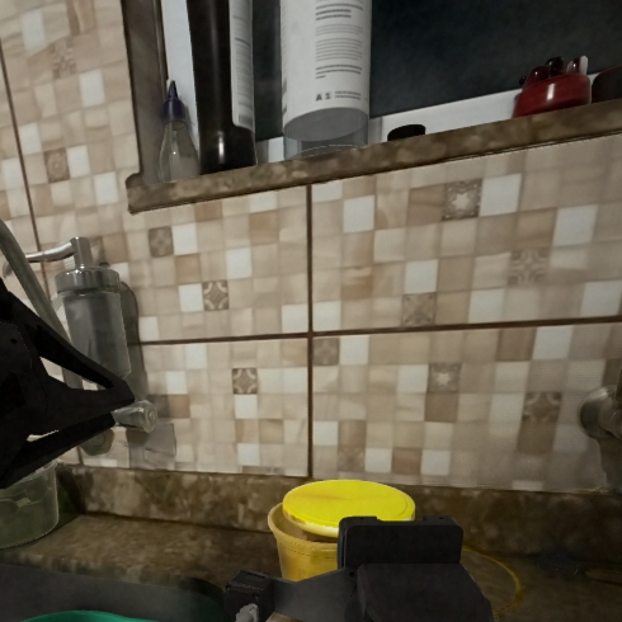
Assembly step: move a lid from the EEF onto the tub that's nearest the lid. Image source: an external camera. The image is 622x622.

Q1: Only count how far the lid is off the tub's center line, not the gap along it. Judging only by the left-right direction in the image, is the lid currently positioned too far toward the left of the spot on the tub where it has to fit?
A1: No

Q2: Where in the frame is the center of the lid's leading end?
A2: (346, 509)

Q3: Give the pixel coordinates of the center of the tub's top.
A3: (328, 515)

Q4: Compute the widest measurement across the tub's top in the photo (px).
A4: 125

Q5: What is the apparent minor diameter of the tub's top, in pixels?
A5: 52

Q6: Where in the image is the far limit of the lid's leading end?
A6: (345, 487)

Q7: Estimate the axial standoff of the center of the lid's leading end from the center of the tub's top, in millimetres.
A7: 6

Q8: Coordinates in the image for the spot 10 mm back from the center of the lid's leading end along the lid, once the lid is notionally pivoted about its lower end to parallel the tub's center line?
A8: (346, 499)
